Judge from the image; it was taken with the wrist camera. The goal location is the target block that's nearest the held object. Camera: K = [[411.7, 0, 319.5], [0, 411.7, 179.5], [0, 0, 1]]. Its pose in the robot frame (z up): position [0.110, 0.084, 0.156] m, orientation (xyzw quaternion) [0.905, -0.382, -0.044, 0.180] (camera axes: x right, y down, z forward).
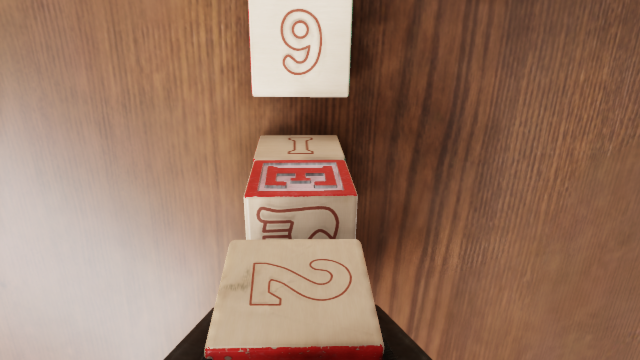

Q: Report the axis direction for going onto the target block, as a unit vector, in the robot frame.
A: [0.00, 0.00, -1.00]
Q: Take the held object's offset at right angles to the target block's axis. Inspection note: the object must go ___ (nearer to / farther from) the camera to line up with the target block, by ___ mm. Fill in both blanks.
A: Nearer to, 4.5 mm
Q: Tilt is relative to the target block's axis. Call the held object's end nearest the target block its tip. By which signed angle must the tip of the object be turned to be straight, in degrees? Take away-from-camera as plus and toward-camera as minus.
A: +7.2°
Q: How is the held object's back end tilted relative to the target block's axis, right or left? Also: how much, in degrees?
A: 0.4 deg left
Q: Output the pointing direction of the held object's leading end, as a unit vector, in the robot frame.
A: [0.09, 0.08, -0.99]
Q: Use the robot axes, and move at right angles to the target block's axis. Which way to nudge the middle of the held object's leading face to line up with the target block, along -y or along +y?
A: +y
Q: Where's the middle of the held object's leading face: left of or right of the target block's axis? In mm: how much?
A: 1.6 mm left
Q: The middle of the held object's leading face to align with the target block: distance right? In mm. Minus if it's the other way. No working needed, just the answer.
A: 1.6
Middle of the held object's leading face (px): [295, 287]
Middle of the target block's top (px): [301, 247]
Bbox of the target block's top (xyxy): [242, 194, 358, 296]
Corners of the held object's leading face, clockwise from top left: [228, 238], [361, 237], [352, 329], [237, 331]
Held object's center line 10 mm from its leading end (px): [295, 318]
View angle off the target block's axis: 30.4 deg
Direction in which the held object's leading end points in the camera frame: [-0.05, -0.47, 0.88]
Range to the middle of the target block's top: 11.1 cm
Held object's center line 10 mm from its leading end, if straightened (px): [295, 314]
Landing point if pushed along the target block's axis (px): [295, 262]
